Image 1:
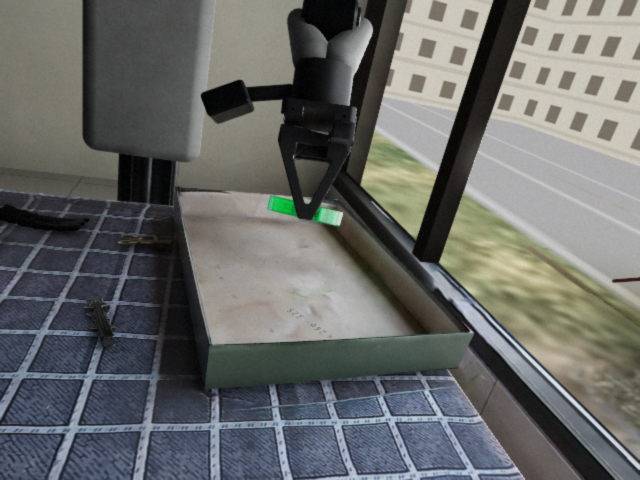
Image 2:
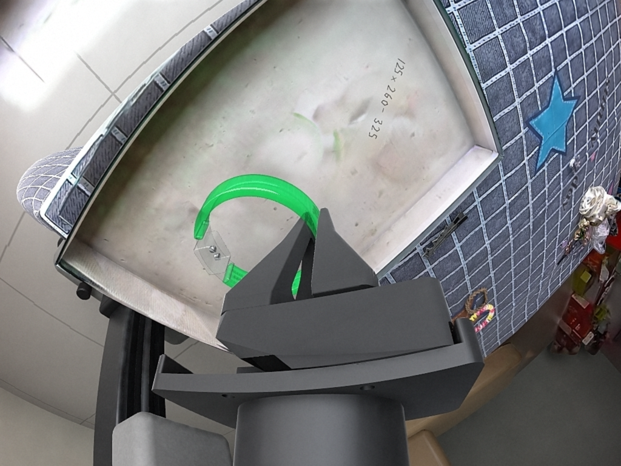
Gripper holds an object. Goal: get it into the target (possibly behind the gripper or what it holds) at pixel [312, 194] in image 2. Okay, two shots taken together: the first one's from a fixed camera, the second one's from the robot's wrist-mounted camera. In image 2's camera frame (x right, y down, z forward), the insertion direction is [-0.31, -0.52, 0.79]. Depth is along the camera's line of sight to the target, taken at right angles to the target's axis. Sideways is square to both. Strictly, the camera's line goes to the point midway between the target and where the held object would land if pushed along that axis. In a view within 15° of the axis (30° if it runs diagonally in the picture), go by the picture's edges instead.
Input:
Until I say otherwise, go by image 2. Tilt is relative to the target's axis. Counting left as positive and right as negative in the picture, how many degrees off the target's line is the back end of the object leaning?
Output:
20°
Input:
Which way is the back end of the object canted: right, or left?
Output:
It's canted left.
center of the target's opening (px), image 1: (297, 247)
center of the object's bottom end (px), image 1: (303, 218)
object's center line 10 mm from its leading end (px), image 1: (305, 208)
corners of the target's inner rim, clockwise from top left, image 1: (176, 187), (337, 200), (470, 332), (212, 346)
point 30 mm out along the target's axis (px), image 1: (303, 219)
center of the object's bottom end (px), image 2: (263, 234)
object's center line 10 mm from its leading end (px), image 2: (260, 245)
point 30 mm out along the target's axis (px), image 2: (329, 217)
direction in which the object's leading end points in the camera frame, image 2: [0.03, -0.62, 0.78]
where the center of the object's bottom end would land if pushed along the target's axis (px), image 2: (258, 219)
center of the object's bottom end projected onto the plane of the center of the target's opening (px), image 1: (300, 233)
